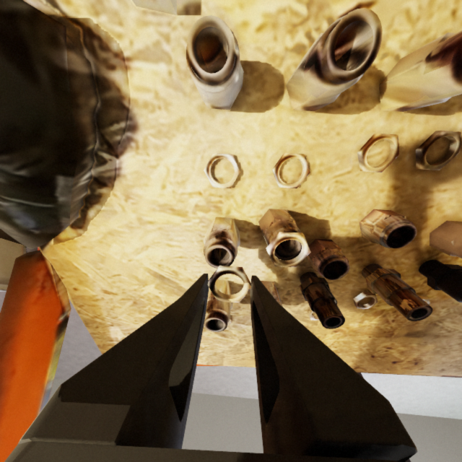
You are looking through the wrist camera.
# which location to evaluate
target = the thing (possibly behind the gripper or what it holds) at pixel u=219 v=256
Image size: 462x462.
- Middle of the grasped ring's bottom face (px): (229, 282)
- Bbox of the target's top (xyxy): [204, 243, 234, 268]
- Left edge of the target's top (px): (204, 255)
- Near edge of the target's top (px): (220, 243)
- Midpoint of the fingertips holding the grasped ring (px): (229, 281)
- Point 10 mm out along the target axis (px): (218, 265)
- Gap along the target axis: 12.9 mm
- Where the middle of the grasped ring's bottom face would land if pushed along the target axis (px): (230, 270)
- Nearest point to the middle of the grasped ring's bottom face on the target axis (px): (217, 268)
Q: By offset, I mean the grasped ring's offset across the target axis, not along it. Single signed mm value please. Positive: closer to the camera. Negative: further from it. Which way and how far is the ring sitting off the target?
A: -11.2
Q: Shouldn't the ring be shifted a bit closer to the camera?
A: Yes
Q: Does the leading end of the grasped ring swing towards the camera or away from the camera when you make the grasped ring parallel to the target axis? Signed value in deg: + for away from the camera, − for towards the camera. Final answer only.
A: -7
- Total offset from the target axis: 14.0 mm
